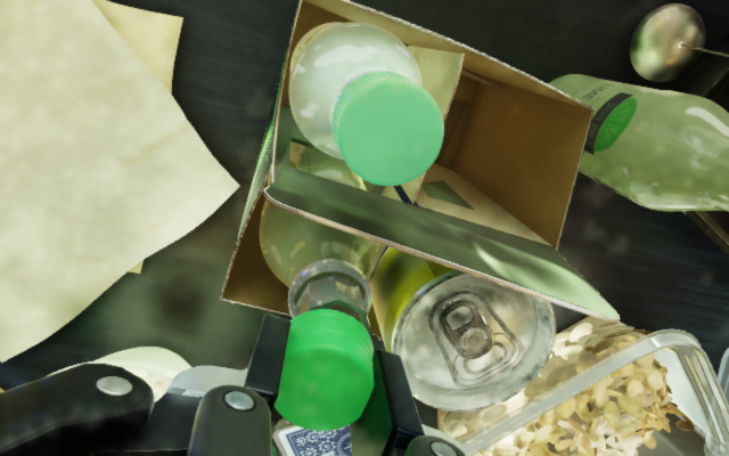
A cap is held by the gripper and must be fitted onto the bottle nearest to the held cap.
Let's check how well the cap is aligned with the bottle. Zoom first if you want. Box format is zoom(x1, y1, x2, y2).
zoom(250, 260, 420, 430)
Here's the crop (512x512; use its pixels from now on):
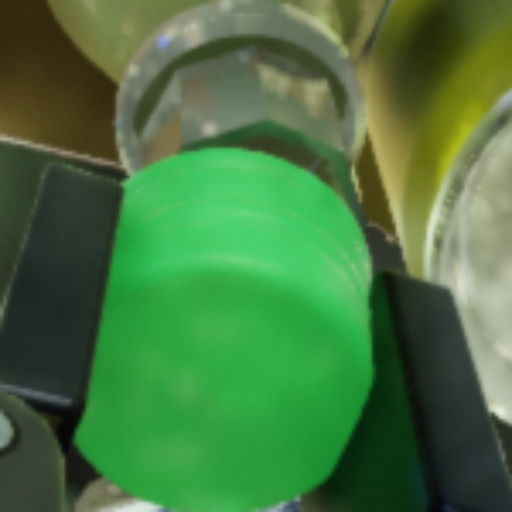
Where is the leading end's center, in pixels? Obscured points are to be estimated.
(226, 264)
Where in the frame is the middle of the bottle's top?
(255, 218)
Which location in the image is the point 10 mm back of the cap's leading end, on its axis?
(220, 333)
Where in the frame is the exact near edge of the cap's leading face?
(211, 139)
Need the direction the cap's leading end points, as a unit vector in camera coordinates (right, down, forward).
[-0.02, -0.37, 0.93]
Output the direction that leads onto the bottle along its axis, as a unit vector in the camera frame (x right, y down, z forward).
[-0.13, -0.37, 0.92]
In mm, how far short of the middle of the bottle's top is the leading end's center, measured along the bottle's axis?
3.2 mm
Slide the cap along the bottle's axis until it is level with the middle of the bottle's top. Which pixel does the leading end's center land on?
(224, 243)
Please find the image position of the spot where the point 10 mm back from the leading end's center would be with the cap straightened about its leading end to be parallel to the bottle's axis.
(233, 333)
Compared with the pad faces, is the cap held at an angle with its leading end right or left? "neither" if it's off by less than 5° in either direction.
neither
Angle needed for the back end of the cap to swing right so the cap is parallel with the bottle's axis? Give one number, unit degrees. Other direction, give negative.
6
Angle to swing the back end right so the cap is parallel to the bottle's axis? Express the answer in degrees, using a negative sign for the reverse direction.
6
